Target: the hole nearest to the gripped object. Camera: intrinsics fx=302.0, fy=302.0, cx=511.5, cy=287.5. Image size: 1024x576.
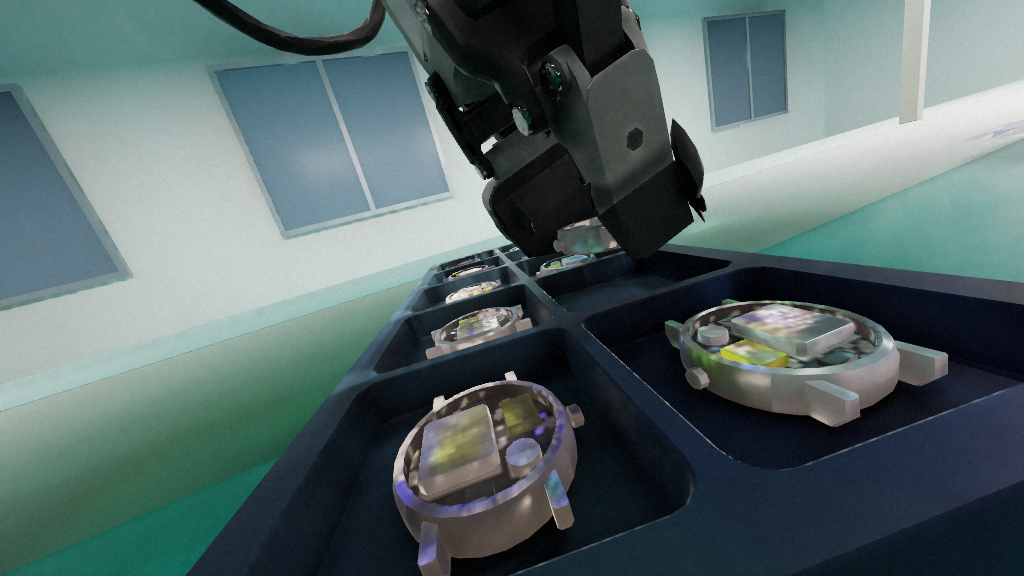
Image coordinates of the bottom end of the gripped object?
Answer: (609, 243)

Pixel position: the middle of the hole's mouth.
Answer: (614, 273)

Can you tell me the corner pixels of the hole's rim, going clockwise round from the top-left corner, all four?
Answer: (532, 280), (641, 247), (739, 262), (571, 315)

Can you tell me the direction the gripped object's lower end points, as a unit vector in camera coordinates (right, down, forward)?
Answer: [0.26, 0.94, 0.22]

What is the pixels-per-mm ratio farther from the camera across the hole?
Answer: 0.6

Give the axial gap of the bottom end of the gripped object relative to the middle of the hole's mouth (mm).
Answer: 16.0 mm

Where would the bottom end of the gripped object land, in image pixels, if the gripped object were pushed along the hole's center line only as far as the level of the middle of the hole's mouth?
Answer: (616, 282)

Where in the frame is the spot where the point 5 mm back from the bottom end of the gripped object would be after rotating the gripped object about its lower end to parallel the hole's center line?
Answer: (606, 231)

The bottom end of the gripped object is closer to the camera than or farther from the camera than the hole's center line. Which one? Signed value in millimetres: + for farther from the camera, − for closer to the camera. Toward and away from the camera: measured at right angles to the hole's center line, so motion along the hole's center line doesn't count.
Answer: -13.7
